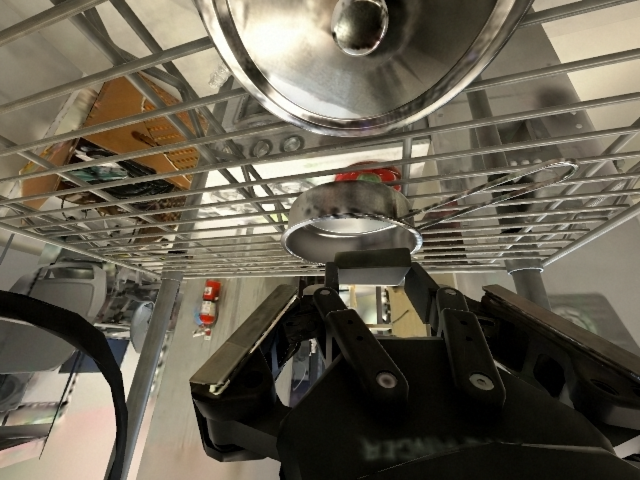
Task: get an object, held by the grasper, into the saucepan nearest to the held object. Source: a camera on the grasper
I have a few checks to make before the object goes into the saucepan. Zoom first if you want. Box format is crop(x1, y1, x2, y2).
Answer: crop(280, 90, 570, 380)
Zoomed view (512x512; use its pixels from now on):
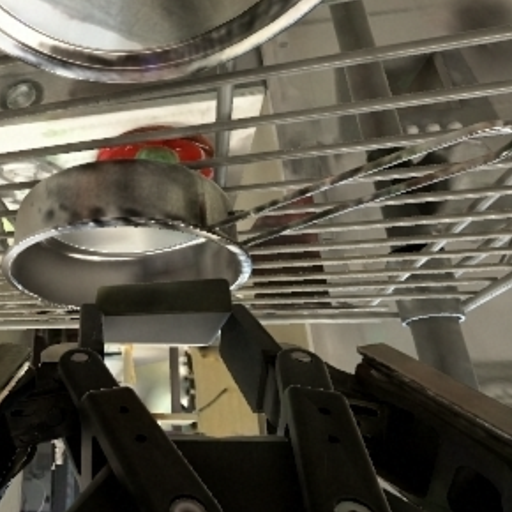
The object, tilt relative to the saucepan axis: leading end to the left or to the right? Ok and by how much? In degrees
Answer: 3° left
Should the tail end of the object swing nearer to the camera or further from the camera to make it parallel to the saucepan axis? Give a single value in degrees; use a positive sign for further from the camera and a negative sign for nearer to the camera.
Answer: 6
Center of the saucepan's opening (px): (122, 279)
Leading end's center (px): (160, 297)
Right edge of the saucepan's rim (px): (238, 278)
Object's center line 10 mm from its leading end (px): (162, 320)
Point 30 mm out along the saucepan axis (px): (122, 352)
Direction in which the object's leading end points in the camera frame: [0.01, -0.87, 0.48]
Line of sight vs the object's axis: 66°
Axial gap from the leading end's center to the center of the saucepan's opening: 7.9 mm
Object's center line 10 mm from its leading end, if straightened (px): (161, 321)
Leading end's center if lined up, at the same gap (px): (122, 297)
